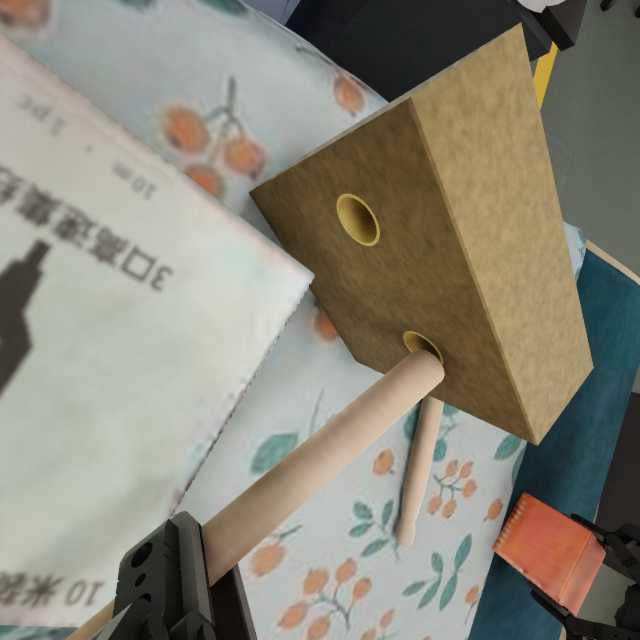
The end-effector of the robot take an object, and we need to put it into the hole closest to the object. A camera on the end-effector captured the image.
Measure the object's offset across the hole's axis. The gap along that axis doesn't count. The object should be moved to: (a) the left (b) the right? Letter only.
a
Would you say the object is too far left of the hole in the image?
No
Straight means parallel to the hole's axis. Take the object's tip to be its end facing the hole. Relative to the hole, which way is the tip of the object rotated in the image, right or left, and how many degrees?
Right, 6 degrees
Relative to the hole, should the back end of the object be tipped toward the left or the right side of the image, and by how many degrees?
Toward the right side, 6 degrees
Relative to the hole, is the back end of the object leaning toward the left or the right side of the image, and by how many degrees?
Toward the left side, 6 degrees
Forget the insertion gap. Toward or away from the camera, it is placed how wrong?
Too much toward the camera
